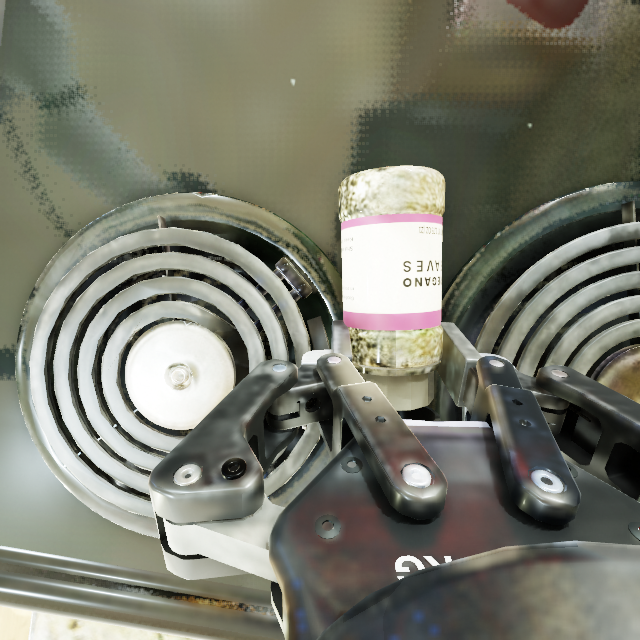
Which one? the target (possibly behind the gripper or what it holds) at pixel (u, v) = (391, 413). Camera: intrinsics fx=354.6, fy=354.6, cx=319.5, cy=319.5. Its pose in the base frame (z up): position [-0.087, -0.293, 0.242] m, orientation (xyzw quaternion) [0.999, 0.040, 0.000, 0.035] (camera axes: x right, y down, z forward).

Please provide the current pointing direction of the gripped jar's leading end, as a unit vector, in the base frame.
[0.11, -0.99, -0.06]
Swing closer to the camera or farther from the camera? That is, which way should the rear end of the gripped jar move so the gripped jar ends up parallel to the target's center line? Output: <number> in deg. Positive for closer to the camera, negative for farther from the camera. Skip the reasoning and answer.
-3
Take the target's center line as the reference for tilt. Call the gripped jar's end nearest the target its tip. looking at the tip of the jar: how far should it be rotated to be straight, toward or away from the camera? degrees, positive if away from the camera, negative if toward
-3°
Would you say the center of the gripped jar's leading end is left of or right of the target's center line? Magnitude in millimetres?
Right, 0.2 mm
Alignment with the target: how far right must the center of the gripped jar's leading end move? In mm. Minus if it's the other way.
-0.2
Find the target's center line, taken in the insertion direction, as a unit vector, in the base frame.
[0.12, -0.99, 0.00]
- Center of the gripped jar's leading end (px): (391, 395)
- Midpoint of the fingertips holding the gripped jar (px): (389, 339)
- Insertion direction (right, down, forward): [0.04, 1.00, 0.07]
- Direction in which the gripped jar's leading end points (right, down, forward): [0.03, 0.99, 0.13]
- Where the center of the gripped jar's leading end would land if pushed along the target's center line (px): (391, 413)
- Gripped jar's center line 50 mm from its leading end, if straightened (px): (389, 289)
